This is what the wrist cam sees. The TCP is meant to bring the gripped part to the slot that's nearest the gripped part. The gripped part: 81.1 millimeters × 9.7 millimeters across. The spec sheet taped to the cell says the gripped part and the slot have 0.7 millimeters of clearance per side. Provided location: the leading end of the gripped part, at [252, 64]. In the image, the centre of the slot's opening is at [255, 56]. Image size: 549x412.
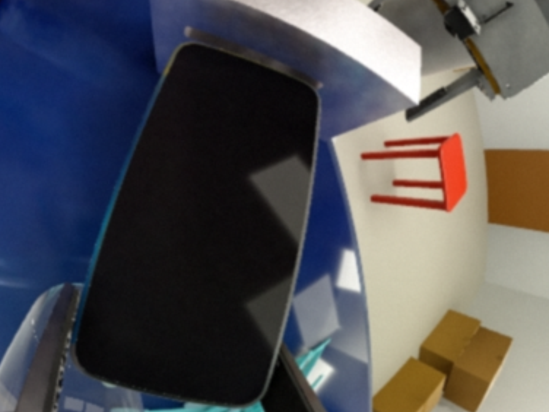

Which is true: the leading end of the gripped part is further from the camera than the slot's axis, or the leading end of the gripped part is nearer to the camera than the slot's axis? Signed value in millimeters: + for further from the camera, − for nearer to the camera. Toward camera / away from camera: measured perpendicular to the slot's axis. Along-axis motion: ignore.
-2
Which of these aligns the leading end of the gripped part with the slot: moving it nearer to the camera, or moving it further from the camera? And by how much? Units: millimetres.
further, 2 mm
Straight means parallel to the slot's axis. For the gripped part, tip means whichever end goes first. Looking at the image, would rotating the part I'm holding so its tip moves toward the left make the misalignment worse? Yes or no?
Yes
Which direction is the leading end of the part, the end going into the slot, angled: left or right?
left
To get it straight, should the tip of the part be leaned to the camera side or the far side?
Lean it 14° to the camera side.
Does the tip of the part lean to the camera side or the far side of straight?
It leans to the far side, by 14°.
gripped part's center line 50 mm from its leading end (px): [232, 141]
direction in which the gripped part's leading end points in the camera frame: [0.25, -0.94, 0.25]
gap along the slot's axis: 7 mm
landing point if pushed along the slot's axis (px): [256, 54]
